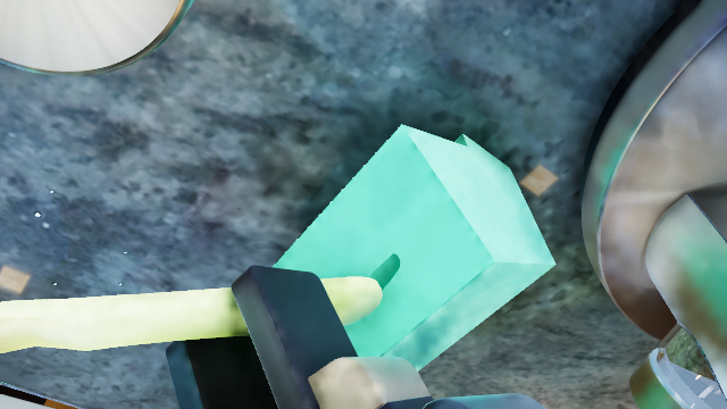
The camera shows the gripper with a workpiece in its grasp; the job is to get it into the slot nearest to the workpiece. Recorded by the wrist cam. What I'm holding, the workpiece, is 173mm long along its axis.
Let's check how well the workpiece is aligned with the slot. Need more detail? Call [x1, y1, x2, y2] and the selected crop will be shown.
[120, 29, 500, 409]
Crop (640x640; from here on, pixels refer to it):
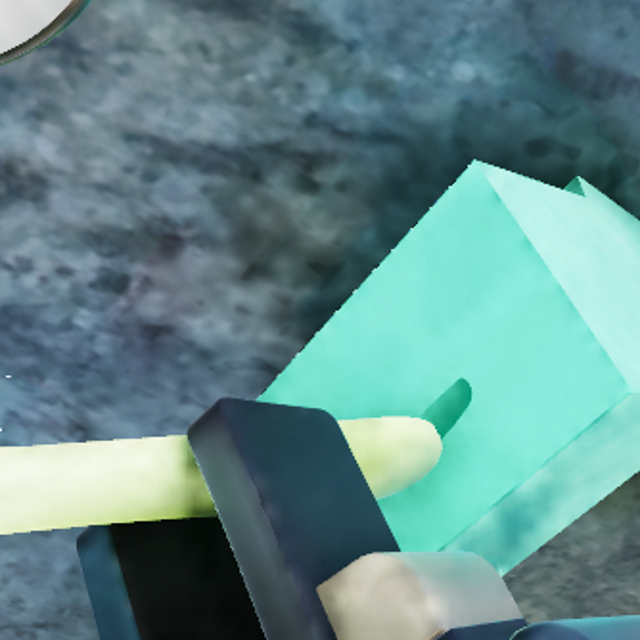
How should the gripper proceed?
Swing the workpiece's rear end 4° away from the camera, pivoting on its leading end. Move the workpiece 6 mm up in the image. Then guide it straight in.
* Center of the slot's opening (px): (429, 427)
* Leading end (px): (422, 462)
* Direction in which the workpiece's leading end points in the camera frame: [0.60, 0.08, 0.79]
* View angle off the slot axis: 40°
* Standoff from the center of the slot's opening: 3 mm
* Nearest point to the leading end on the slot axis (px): (419, 428)
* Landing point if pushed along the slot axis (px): (433, 461)
